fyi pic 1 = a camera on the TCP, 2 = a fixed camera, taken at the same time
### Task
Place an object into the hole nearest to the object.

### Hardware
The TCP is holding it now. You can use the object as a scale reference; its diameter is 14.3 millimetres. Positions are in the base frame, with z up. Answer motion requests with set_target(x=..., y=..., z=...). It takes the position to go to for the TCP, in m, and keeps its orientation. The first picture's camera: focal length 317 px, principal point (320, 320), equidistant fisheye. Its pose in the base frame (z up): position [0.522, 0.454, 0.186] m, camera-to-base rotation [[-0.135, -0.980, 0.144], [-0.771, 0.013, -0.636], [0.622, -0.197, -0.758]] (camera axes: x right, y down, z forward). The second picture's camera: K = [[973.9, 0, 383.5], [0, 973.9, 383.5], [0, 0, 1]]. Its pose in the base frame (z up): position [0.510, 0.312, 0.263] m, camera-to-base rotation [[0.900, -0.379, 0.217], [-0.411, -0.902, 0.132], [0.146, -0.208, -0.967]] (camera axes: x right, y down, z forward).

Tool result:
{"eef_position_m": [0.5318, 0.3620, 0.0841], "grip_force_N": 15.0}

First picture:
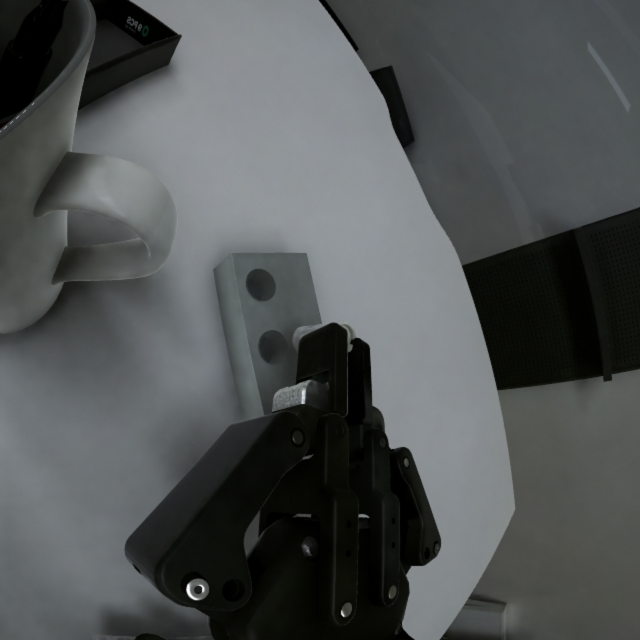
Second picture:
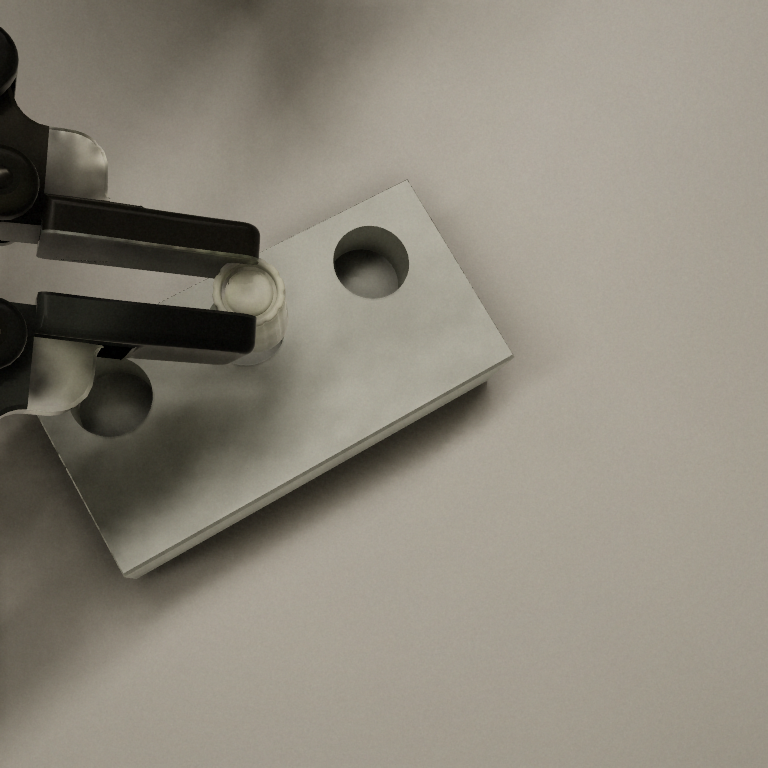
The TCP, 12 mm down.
set_target(x=0.5318, y=0.3620, z=0.0721)
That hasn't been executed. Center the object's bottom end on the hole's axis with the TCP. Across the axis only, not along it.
set_target(x=0.5318, y=0.3665, z=0.0841)
